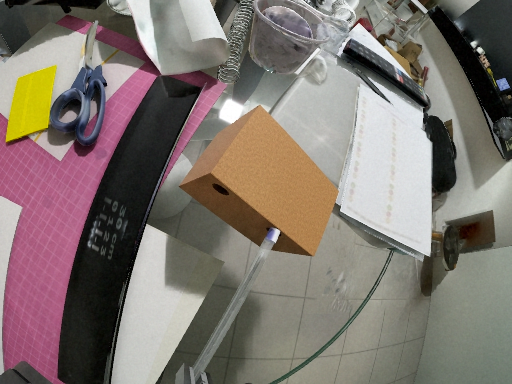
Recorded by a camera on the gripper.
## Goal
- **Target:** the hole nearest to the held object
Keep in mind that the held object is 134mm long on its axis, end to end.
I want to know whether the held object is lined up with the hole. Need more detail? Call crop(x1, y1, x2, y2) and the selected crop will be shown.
crop(230, 180, 330, 280)
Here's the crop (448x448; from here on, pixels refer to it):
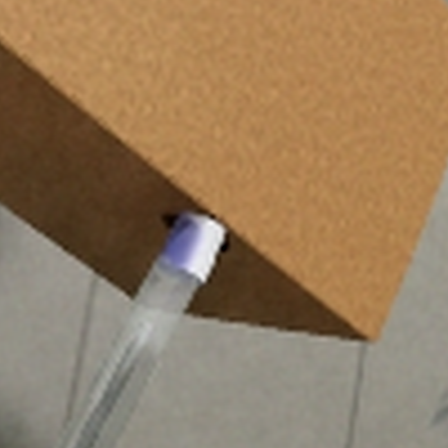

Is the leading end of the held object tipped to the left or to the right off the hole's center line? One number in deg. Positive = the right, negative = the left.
0

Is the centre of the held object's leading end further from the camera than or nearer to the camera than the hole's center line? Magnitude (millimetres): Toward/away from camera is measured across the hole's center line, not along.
Can't tell exactly from this view: somewhere between 9.0 mm nearer and 2.0 mm further. A closer look or another angle would help.
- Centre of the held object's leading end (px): (202, 222)
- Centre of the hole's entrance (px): (196, 232)
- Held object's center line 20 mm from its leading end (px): (144, 336)
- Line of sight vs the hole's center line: 73°

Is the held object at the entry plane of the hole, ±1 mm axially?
Yes
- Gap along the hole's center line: 0.0 mm
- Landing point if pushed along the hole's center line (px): (202, 221)
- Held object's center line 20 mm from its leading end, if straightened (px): (144, 337)
